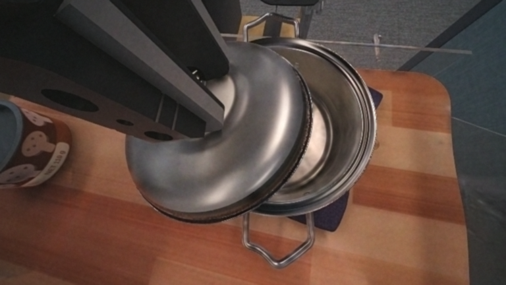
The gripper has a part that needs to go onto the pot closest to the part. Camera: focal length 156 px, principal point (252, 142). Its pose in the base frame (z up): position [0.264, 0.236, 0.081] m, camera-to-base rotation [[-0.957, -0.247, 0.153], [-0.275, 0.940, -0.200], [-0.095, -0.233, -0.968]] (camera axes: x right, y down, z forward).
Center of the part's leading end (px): (211, 116)
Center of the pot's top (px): (274, 115)
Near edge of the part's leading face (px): (235, 218)
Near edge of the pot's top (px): (313, 207)
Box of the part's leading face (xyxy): [130, 45, 312, 224]
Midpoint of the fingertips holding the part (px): (193, 84)
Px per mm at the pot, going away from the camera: 1.8
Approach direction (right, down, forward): [0.09, 0.23, 0.97]
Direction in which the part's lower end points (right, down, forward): [0.23, 0.35, 0.91]
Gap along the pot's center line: 10.9 mm
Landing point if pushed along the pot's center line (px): (218, 124)
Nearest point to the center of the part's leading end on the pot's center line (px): (275, 106)
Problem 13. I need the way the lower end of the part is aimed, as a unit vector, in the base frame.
[-0.17, 0.08, -0.98]
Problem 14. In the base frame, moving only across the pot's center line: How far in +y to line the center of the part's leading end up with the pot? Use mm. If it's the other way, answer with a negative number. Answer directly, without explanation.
-12.2
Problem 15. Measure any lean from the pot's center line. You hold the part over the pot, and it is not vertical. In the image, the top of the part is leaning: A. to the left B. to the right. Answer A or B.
A
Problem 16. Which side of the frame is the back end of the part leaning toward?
Left
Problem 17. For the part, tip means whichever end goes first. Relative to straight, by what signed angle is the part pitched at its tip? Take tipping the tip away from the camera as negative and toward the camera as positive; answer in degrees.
+10°
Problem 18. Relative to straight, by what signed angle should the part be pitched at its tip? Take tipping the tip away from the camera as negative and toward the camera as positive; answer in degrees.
-10°
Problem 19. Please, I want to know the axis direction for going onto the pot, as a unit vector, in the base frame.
[0.00, 0.00, -1.00]
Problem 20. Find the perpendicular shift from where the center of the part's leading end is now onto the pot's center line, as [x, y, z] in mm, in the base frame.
[-27.9, -12.2, 0.0]
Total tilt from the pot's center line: 11°
